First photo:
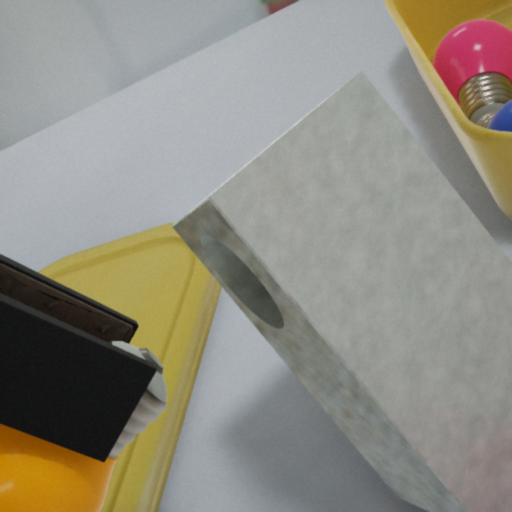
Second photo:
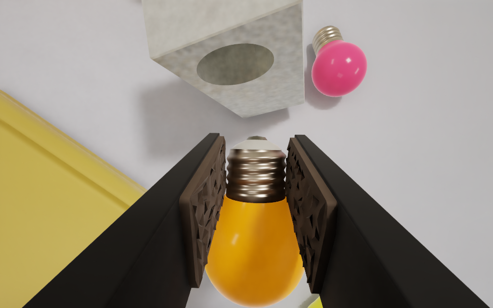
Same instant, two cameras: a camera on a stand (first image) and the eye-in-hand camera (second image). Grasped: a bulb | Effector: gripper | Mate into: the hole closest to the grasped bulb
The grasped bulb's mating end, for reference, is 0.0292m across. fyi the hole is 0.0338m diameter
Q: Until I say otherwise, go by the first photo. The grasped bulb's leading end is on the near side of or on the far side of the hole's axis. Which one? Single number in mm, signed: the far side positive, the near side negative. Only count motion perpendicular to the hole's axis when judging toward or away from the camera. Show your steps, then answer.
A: The first photo: leading end at (156, 356), hole at (241, 282)
The second photo: leading end at (257, 135), hole at (235, 68)
Let g be the gap along the axis, d the offset away from the first photo's camera, and s the offset downward in the first photo
s ≈ -0.2 mm
In the first photo it looks 29.6 mm out along the axis: 0.97 g + 0.23 d = 29.6
In the second photo it looks 3.8 mm across the axis (right is positive): -0.93 d + 0.36 s = 3.8
Solving: g = 31.5 mm, d = -4.2 mm
Answer: -4.2
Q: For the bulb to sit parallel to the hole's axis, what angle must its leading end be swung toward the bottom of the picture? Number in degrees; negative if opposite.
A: 1
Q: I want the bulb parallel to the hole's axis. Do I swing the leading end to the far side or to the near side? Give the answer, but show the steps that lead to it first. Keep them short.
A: If it were straight, the bulb would be seen about 85° from end-on
It's seen about 97° from end-on
Its back end leans 97 - 85 = 12° to the far side, so its leading end points to the near side
Answer: far side
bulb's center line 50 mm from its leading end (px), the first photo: (11, 486)
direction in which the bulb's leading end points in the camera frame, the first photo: [0.74, -0.67, 0.05]
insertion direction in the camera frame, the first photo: [0.73, -0.63, 0.26]
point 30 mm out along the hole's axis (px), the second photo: (247, 134)
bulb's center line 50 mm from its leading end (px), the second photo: (253, 253)
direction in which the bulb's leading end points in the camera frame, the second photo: [0.02, -1.00, -0.02]
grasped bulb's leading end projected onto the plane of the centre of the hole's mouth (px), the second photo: (244, 64)
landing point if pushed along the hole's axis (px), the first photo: (243, 279)
